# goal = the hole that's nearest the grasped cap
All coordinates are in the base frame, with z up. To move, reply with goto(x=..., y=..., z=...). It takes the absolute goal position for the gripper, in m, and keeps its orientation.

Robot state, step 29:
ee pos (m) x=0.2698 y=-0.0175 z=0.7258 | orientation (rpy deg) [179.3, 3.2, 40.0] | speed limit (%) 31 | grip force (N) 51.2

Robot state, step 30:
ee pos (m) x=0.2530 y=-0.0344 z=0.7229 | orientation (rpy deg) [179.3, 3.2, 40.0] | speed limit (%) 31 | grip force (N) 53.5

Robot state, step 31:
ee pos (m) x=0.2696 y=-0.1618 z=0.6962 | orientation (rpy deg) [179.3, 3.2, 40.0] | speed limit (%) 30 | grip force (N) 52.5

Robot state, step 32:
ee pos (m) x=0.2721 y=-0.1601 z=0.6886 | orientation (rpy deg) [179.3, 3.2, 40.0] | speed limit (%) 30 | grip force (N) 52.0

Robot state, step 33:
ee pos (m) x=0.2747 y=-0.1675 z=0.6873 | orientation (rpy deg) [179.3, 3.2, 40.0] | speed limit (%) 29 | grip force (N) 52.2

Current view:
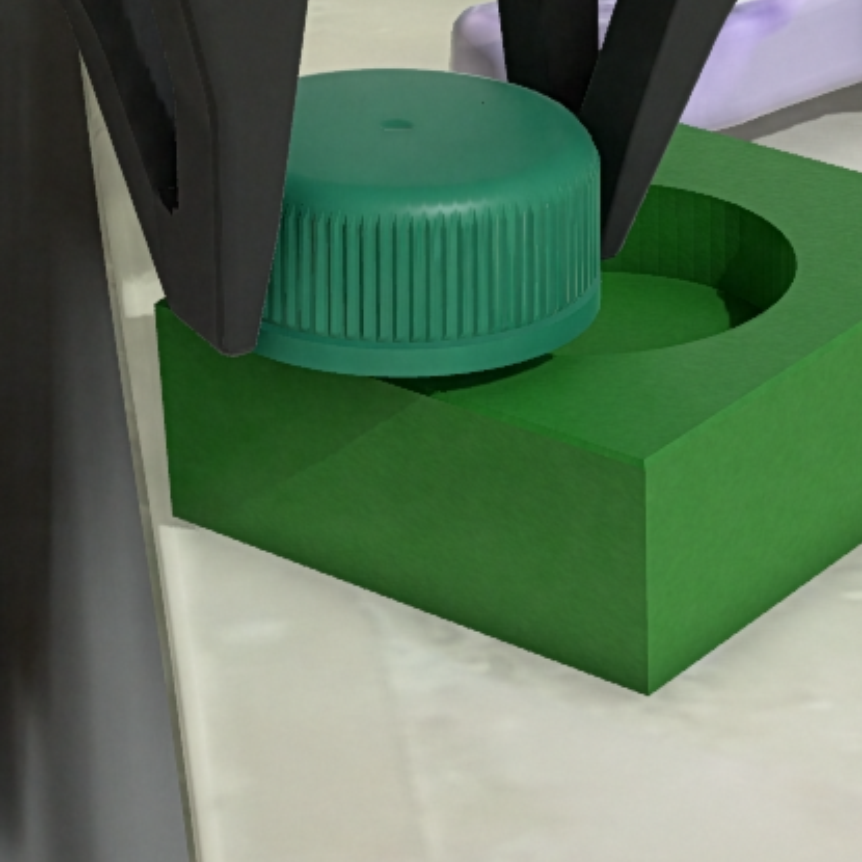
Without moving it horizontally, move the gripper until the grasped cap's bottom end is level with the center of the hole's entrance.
goto(x=0.2747, y=-0.1675, z=0.6847)
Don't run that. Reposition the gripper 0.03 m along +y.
goto(x=0.2747, y=-0.1375, z=0.6873)
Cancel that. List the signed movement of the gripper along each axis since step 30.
x=0.0217 y=-0.1331 z=-0.0356
